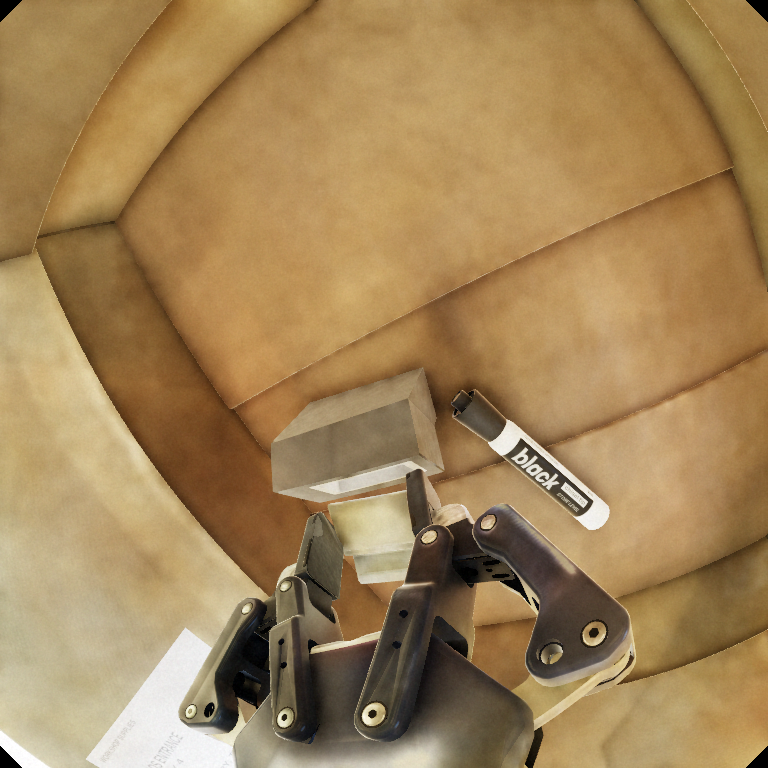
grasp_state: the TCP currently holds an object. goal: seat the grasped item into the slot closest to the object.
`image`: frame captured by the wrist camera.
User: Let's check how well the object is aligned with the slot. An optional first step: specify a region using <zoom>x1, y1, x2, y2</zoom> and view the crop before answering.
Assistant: <zoom>280, 400, 480, 600</zoom>
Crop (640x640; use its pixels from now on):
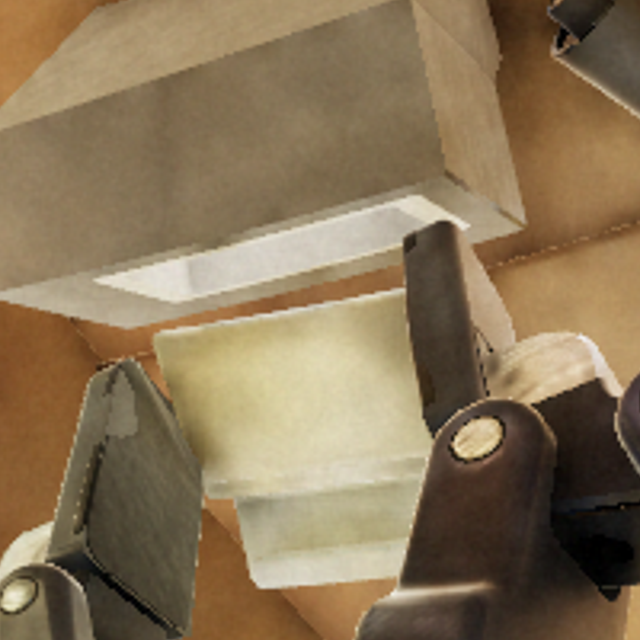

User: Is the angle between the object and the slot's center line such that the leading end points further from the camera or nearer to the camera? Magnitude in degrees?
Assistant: 13 deg nearer

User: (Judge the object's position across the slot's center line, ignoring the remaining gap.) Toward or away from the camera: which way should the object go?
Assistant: Away from the camera

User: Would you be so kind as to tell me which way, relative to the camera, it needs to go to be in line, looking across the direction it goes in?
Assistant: Away from the camera

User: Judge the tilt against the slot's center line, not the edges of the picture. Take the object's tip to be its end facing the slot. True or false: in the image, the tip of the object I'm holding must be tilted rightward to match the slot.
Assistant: True

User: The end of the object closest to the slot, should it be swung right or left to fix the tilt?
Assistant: It should be swung right.

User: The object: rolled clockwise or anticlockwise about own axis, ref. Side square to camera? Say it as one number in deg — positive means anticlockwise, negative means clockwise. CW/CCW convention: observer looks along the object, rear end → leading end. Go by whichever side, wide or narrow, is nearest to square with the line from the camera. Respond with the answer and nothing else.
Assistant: 21
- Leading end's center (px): (311, 304)
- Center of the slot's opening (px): (282, 256)
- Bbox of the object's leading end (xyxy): [148, 271, 471, 334]
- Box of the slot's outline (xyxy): [120, 205, 442, 296]
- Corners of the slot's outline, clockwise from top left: (120, 276), (393, 205), (442, 231), (190, 296)
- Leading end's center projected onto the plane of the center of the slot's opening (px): (301, 242)
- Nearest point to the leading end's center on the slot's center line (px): (291, 315)
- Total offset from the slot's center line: 7 mm
